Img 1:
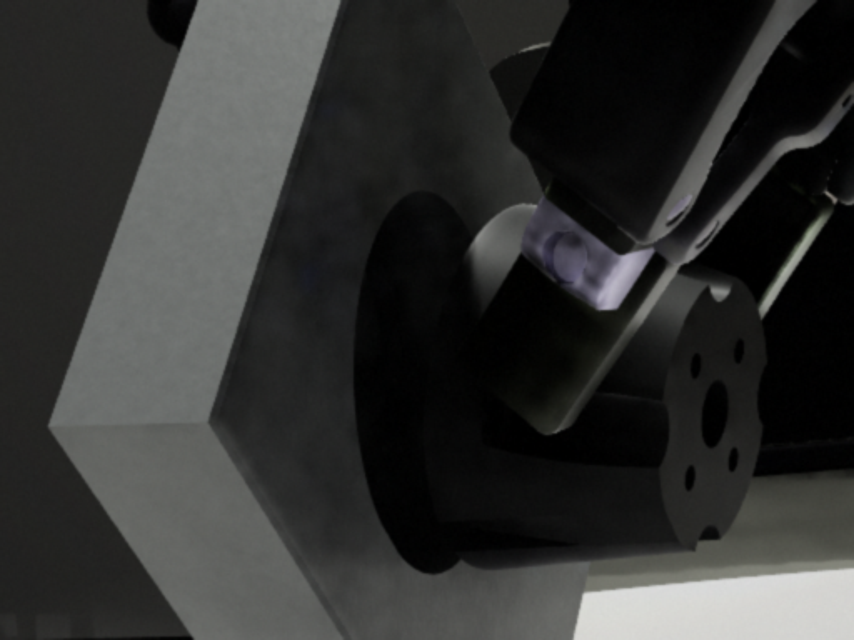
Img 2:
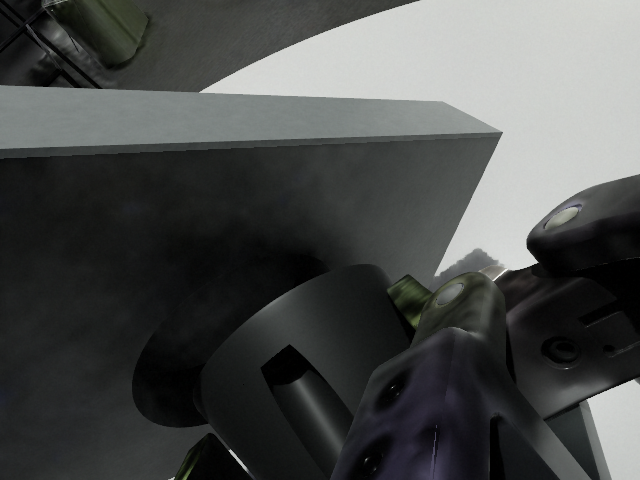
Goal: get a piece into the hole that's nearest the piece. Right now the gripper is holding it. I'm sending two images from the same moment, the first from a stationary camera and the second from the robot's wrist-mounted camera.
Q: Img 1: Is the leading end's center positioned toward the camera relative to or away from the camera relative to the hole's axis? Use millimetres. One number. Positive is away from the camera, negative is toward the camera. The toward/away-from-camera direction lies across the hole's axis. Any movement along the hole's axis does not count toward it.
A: 11.7
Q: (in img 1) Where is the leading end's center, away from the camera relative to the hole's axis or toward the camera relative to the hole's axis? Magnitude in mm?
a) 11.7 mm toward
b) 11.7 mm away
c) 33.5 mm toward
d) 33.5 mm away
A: b
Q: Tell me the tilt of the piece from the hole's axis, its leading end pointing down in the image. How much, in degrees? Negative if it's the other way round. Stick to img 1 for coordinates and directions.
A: -8
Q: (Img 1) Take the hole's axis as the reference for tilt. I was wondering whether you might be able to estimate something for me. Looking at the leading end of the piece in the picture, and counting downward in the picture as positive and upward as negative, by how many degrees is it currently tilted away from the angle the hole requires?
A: -8°
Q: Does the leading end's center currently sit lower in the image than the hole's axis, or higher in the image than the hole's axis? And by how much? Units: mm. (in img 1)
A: lower, 1.3 mm
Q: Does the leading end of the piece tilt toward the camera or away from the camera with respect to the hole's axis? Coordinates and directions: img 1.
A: away
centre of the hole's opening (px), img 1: x=431, y=382
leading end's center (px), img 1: x=509, y=387
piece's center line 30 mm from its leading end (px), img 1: x=671, y=408
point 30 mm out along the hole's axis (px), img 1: x=599, y=376
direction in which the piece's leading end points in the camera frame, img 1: [-0.88, -0.11, 0.46]
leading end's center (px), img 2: x=299, y=343
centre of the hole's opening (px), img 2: x=248, y=346
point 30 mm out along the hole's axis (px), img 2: x=306, y=431
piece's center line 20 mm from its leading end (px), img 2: x=340, y=405
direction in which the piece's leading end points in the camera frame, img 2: [-0.55, -0.68, 0.49]
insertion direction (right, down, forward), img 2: [-0.57, -0.56, 0.60]
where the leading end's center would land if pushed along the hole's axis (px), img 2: x=281, y=321
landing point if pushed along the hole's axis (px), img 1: x=457, y=388
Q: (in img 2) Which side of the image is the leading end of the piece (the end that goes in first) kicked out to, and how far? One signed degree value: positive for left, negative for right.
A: -4°
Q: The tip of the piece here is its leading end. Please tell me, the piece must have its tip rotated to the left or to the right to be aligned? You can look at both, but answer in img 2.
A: To the left.
